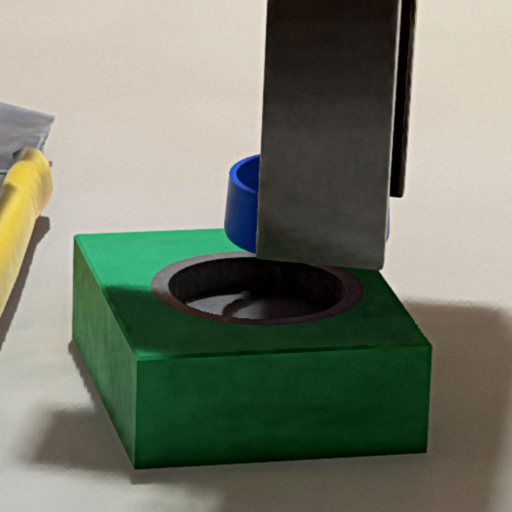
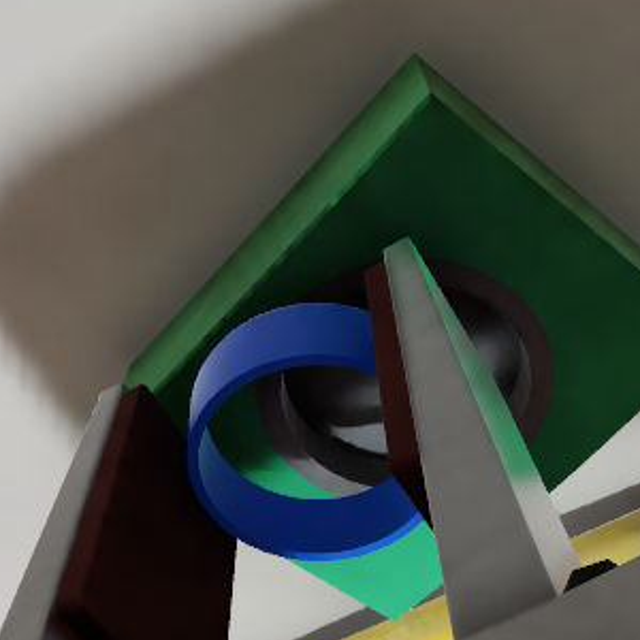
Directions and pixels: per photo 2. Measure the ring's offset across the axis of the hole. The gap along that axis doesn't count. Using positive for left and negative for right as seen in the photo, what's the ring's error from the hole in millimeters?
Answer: +12.1 mm
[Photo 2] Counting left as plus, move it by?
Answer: -12.1 mm
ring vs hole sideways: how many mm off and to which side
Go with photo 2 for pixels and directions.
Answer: 12.1 mm, left
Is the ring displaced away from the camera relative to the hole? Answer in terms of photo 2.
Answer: No
